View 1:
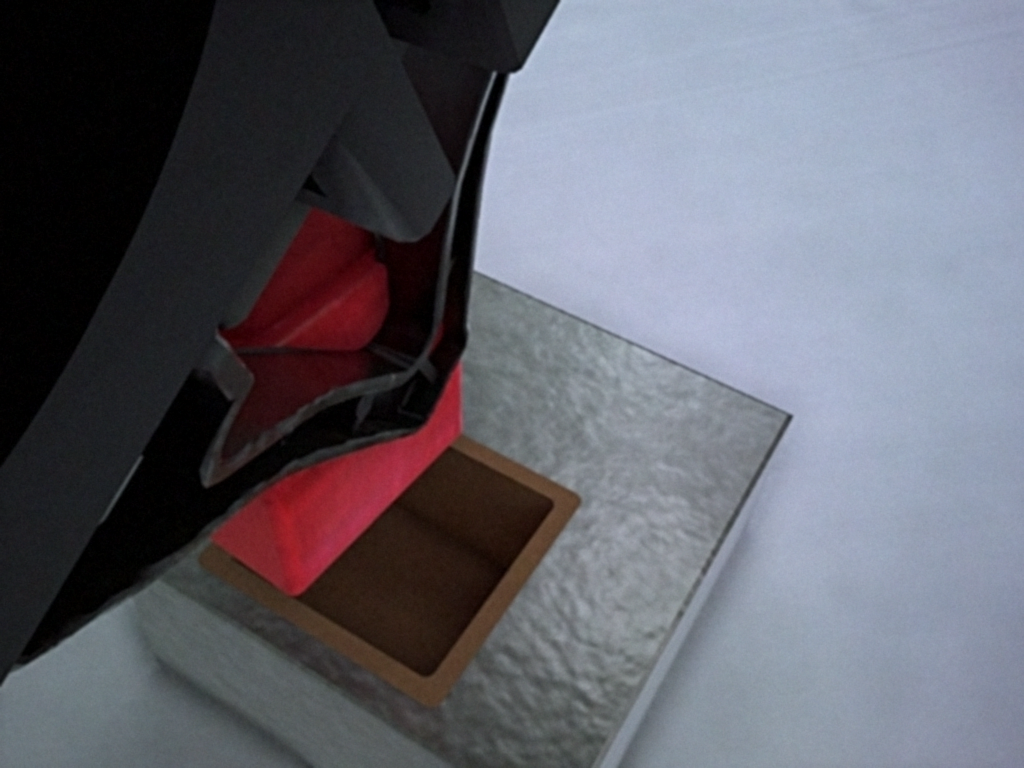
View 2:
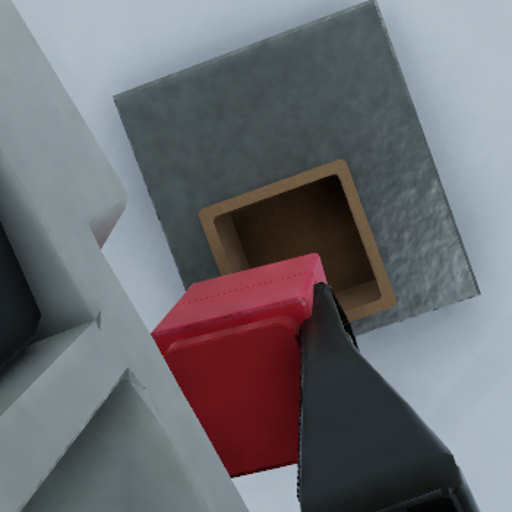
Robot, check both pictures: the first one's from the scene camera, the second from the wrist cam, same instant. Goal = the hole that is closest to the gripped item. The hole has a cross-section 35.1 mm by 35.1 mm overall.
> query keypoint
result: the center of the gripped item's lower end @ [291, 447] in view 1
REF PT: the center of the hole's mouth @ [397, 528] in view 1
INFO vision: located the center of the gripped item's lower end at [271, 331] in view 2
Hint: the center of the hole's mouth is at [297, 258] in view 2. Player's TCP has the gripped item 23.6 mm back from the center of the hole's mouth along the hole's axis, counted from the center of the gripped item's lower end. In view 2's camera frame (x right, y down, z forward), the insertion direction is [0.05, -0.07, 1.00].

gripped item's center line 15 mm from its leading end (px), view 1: [274, 366]
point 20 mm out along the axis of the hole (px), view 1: [395, 441]
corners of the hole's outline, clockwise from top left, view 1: [371, 405], [557, 502], [428, 680], [224, 555]
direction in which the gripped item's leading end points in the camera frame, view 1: [-0.03, 0.68, 0.73]
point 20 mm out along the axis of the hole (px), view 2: [291, 274]
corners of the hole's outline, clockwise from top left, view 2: [211, 217], [337, 172], [382, 298], [257, 341]
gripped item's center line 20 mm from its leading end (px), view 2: [259, 362]
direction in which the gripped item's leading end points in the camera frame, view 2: [0.08, -0.11, 0.99]
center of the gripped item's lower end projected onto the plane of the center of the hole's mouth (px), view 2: [280, 306]
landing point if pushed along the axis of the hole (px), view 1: [305, 551]
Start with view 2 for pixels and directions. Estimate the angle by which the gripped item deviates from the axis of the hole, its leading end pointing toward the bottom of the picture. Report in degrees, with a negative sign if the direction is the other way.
-2
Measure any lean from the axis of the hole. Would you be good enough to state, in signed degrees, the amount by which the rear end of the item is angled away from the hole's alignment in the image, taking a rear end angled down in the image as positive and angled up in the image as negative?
+2°
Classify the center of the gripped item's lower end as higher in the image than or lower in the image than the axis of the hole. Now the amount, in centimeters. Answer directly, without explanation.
1.29 cm lower
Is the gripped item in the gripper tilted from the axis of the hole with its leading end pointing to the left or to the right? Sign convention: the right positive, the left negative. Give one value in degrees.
+1
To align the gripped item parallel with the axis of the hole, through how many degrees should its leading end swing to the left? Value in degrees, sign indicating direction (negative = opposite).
+1
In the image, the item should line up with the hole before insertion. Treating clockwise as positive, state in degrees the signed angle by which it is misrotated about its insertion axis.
+5°
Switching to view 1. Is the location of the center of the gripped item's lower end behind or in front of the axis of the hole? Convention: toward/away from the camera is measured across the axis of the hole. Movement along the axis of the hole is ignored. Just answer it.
in front
